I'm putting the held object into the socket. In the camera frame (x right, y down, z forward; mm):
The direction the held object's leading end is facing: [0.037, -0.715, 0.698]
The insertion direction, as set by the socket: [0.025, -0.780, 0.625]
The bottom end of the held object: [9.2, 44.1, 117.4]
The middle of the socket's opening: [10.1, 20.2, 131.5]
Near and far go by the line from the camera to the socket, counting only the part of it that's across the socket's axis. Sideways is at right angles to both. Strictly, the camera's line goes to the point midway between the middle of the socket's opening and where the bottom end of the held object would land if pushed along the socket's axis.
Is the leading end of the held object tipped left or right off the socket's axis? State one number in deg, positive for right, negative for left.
0
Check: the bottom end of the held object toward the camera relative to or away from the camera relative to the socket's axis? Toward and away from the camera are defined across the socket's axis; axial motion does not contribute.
Away
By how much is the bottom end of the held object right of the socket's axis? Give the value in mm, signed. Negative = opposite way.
-1
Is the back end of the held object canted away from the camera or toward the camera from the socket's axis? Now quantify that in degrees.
Toward, 6°
